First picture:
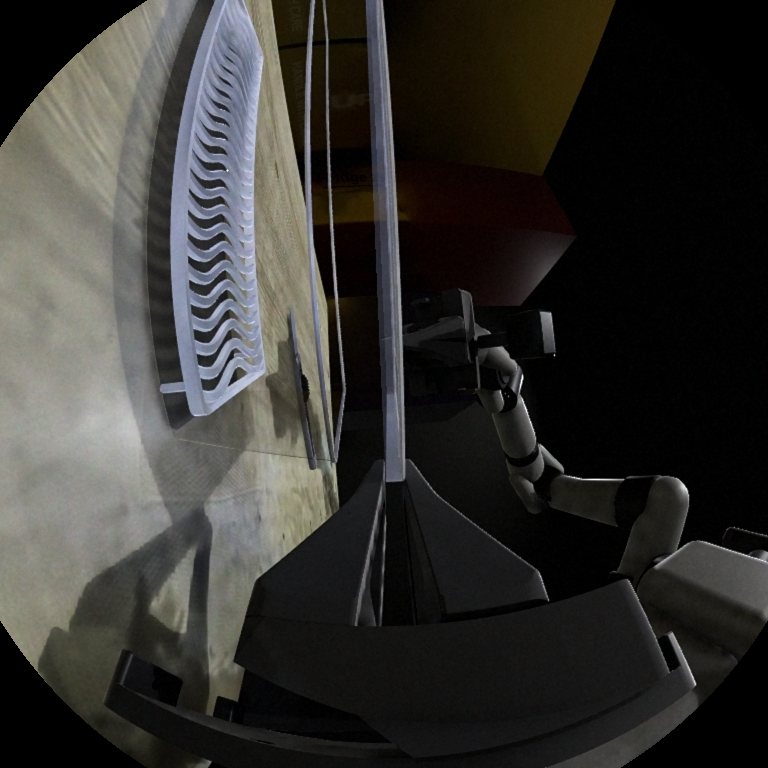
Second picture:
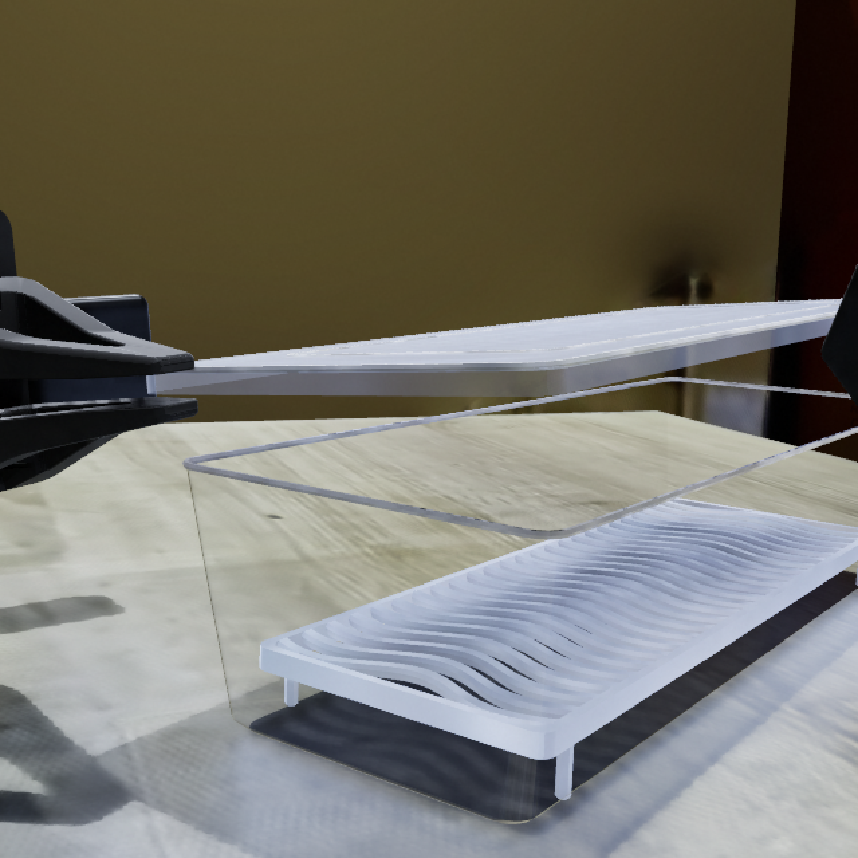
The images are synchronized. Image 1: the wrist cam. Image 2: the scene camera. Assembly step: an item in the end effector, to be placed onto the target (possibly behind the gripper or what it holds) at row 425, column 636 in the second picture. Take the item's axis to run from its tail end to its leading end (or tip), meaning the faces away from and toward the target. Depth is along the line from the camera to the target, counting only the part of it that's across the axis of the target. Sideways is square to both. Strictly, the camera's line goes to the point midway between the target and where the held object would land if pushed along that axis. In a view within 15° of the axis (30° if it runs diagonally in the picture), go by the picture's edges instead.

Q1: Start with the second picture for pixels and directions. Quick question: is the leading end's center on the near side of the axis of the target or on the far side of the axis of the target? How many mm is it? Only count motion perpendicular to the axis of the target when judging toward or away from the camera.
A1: Far side, 0.9 mm
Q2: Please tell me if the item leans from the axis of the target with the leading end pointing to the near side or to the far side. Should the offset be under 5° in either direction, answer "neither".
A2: neither
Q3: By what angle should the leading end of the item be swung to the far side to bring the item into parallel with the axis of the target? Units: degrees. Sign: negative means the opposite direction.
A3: 1
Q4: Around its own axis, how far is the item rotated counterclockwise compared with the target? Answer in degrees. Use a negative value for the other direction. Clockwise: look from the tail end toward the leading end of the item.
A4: 1
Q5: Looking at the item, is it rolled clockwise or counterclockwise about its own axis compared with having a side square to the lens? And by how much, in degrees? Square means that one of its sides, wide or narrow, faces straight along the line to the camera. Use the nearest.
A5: Clockwise, 26°
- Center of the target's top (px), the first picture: (322, 137)
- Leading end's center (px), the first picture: (374, 132)
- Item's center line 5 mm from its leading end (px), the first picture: (384, 131)
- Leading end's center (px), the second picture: (626, 343)
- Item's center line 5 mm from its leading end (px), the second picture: (626, 326)
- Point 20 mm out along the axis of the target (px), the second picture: (640, 359)
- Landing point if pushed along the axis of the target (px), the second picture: (622, 424)
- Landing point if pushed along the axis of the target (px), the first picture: (321, 135)
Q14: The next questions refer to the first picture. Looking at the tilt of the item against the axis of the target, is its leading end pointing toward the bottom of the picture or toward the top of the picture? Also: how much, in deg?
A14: Down, 2°
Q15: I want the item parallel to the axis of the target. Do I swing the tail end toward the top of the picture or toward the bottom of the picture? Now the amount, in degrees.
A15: Down, 2°
